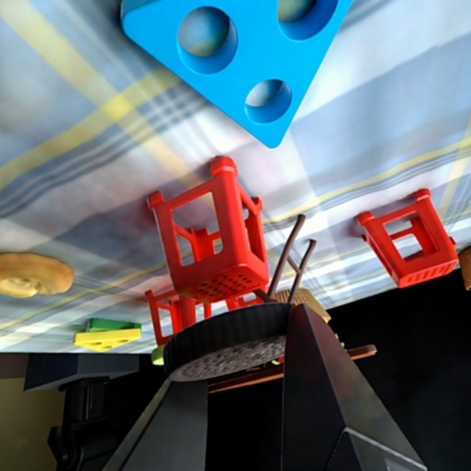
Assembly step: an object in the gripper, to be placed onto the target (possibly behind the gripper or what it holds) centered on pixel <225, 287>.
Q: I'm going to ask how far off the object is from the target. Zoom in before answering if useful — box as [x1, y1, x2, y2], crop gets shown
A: [110, 160, 370, 420]
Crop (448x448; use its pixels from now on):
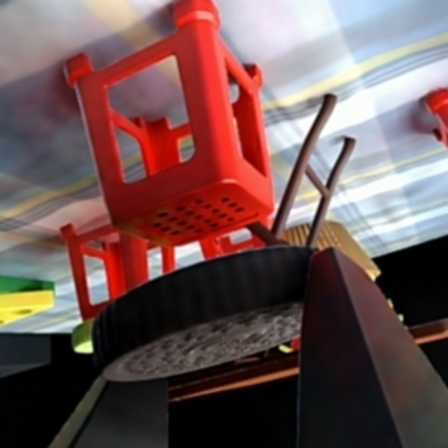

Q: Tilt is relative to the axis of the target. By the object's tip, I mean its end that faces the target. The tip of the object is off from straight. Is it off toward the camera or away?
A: away

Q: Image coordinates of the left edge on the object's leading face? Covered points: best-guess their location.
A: (92, 330)

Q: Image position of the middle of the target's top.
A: (198, 219)

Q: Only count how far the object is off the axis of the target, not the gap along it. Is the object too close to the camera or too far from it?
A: Too close

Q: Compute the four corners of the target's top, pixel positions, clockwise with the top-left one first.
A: (101, 227), (232, 177), (281, 213), (173, 251)

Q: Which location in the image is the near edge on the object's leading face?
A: (209, 255)

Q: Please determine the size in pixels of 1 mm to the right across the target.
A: 4.7

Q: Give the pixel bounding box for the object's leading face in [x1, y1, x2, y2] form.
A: [91, 241, 334, 336]

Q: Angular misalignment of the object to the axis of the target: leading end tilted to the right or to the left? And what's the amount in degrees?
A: 3 degrees left

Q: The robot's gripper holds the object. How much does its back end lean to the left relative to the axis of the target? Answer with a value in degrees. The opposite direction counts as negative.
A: -3

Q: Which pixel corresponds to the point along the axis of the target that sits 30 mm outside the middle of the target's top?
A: (228, 376)

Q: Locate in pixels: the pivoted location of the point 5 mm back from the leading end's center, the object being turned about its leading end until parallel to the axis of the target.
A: (222, 324)

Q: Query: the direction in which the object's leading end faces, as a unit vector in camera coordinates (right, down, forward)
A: [-0.25, -0.80, 0.54]

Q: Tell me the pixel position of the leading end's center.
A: (216, 295)

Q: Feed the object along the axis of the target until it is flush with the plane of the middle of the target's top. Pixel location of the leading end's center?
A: (200, 209)

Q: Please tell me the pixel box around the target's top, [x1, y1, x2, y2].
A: [101, 177, 281, 251]
